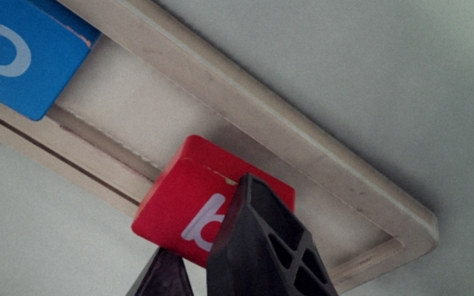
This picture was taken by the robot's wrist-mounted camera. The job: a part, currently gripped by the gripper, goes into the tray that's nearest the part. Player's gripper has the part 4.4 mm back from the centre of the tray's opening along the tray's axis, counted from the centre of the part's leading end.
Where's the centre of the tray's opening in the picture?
(232,183)
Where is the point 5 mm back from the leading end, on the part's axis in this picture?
(212,212)
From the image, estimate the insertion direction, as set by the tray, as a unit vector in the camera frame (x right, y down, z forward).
[0.17, -0.67, 0.72]
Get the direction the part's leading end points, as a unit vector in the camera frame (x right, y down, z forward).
[0.13, -0.59, 0.79]
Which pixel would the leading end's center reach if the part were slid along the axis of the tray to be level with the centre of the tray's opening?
(218,186)
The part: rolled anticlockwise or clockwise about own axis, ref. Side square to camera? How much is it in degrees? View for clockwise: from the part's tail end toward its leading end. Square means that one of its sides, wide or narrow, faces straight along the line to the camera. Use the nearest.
20° clockwise
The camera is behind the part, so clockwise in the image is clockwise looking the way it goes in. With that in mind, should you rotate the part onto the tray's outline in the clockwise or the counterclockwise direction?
Rotate it in the clockwise direction.
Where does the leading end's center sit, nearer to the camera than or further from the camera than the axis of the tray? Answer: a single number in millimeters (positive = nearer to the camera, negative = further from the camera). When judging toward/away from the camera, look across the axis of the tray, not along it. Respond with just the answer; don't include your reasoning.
-2.7
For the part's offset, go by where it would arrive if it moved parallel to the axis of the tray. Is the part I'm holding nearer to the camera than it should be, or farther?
It's farther than it should be.
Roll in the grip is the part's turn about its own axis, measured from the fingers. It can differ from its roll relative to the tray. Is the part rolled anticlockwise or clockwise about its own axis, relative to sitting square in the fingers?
anticlockwise
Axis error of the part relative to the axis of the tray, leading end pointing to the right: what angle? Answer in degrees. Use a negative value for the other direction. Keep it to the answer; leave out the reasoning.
-1
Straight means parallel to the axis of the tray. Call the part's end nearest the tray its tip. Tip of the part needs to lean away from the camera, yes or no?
No
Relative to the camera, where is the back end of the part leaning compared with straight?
Toward the camera
